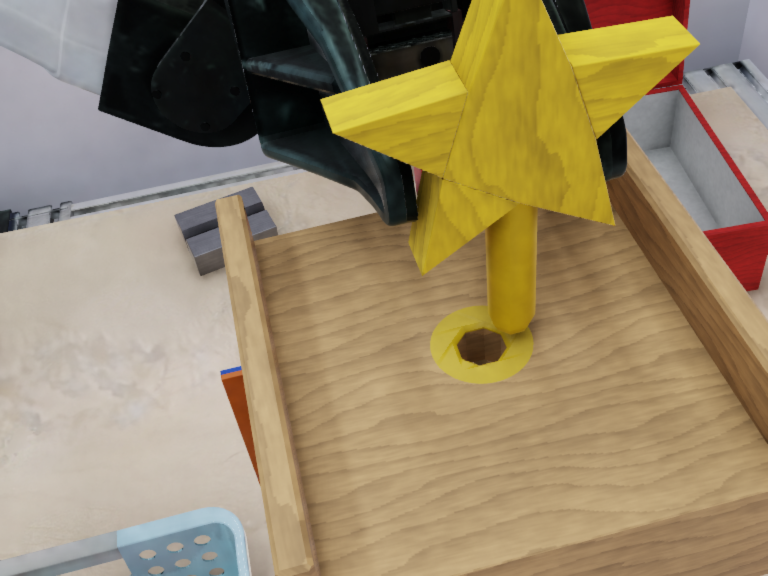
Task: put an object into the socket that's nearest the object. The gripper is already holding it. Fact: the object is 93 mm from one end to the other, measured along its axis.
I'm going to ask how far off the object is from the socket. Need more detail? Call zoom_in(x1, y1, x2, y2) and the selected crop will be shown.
zoom_in(450, 210, 630, 390)
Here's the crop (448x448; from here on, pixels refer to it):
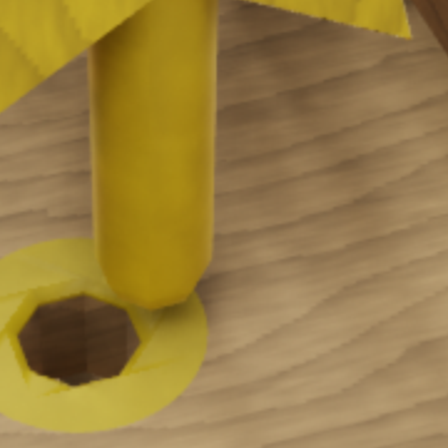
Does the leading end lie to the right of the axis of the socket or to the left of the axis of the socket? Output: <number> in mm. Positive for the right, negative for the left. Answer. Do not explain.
7.1
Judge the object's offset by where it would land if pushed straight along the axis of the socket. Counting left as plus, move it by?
7.1 mm
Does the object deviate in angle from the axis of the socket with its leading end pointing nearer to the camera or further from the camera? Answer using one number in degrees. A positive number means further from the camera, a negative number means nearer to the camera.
1
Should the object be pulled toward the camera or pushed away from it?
pulled
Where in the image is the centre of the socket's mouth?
(78, 331)
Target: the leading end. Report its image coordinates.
(153, 277)
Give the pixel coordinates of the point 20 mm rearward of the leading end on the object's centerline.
(152, 126)
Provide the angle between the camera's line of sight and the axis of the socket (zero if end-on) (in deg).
41
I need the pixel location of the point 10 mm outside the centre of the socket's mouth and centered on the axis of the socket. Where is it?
(75, 259)
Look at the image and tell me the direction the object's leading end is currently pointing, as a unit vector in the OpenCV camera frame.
[0.10, 0.69, 0.72]
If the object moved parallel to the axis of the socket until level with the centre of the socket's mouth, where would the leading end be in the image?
(153, 301)
